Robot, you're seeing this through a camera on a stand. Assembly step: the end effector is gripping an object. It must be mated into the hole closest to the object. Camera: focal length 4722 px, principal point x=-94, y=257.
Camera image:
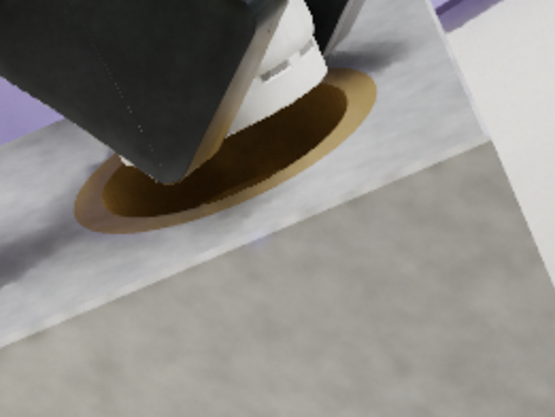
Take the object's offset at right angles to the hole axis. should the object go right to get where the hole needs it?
no
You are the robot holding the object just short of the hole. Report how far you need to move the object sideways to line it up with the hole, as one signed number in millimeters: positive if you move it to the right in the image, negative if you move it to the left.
-1 mm
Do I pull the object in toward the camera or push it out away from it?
Pull it in toward the camera, 1 mm.
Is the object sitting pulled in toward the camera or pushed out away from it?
Pushed out away from the camera, 1 mm.
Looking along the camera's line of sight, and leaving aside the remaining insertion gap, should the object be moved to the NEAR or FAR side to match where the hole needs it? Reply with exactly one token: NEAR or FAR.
NEAR
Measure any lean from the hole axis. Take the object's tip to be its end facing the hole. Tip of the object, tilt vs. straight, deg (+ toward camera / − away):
9°
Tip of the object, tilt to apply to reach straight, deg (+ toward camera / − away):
-9°
